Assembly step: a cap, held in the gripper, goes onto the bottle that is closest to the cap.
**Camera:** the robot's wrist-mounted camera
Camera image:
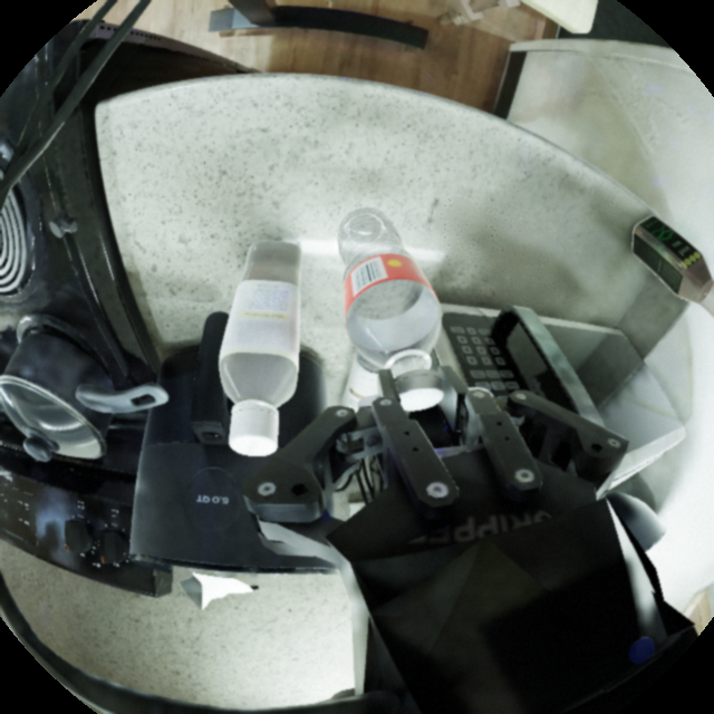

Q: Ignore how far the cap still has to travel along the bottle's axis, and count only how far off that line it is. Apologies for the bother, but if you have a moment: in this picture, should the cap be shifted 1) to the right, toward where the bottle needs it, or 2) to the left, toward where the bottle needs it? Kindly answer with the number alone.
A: 2
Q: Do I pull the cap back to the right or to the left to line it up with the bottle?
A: left
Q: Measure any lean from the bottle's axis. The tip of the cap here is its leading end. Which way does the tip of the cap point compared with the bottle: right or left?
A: Right
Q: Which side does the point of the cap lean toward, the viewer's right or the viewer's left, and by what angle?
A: The viewer's right, 6°
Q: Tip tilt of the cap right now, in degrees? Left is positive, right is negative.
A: -6°
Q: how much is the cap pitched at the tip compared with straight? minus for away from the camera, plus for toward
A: +6°
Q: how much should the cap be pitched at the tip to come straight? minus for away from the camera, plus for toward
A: -6°
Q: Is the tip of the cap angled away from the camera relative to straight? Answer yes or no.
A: no
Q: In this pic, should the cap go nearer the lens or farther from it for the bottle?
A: Farther
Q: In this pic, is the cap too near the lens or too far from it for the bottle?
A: Too near
